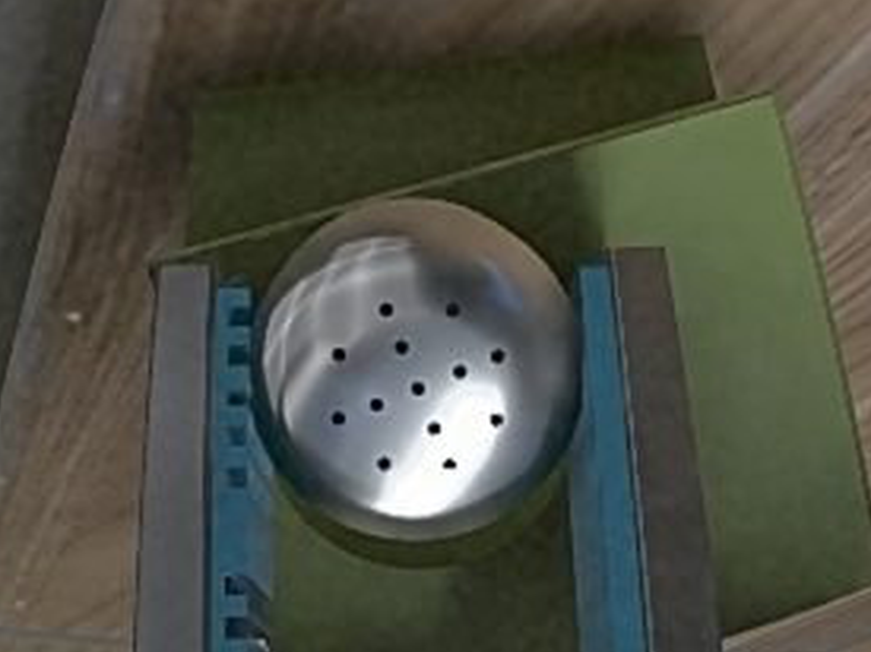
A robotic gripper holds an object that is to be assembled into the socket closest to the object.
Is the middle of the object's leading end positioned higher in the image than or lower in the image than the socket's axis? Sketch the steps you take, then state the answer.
Leading end at (411, 349), socket at (419, 421)
Gap along the axis ≈ 11.4 mm
Pushed straight in, it lands at (409, 334)
Its miss has a component of 87.0 px up in the image
Scale that way ≈ 8.13 px/mm
Offset = 87.0 / 8.13 = 10.7 mm
=> Higher
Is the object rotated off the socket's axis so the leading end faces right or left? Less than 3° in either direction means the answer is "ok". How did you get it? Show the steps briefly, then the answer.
Leading end at (411, 349)
20 mm back along its center line: (417, 385)
If it were straight, that would be at (416, 383)
The difference has a component of 1.4 px right
At about 10.65 px/mm, that's 1.4 / 10.65 = 0.1 mm
Its rear end leans asin(0.1 / 20) = 0° that way
=> ok
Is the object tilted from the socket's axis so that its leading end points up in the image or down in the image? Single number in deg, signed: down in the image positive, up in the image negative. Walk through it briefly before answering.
Leading end at (411, 349)
20 mm back along its center line: (417, 385)
If it were straight, that would be at (416, 383)
The difference has a component of 2.4 px down in the image
At about 10.41 px/mm, that's 2.4 / 10.41 = 0.2 mm
Its rear end leans asin(0.2 / 20) = 1° that way, so its leading end points up in the image
=> -1
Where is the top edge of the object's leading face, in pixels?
(411, 197)
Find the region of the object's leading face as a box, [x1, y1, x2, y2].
[260, 198, 562, 494]
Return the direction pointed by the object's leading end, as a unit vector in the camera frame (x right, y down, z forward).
[-0.03, -0.02, 1.00]
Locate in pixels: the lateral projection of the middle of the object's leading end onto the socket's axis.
(422, 443)
